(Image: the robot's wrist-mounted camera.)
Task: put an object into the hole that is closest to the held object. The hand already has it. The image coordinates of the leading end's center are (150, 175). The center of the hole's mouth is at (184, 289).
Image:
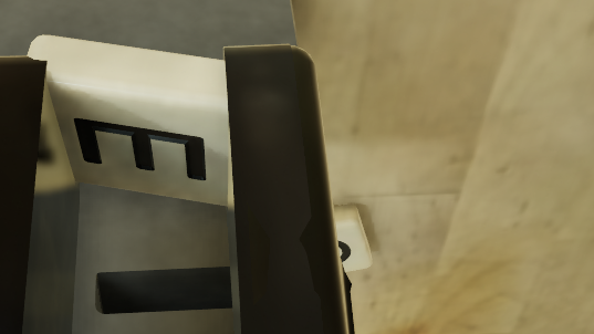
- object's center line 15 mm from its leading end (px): (139, 94)
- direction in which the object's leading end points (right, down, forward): [0.03, 0.56, 0.83]
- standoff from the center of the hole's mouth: 21.4 mm
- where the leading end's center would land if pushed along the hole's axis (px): (159, 289)
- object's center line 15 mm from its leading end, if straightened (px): (142, 71)
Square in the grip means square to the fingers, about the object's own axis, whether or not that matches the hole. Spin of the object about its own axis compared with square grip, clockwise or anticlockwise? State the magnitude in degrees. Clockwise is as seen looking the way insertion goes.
clockwise, 12 degrees
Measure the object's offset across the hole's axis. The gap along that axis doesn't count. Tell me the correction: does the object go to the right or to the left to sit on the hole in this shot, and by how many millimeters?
To the right, 2.8 millimeters
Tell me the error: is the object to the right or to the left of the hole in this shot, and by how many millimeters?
To the left, 2.8 millimeters
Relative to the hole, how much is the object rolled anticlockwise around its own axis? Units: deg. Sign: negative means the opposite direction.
-13
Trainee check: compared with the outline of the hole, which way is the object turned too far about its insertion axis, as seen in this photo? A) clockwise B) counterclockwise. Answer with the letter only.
A
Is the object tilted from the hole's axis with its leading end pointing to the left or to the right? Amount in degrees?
right, 1 degree
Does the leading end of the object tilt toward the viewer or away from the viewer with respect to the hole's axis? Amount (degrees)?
away, 9 degrees
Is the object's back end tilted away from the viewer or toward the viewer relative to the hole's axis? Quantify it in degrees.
toward, 9 degrees
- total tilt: 9 degrees
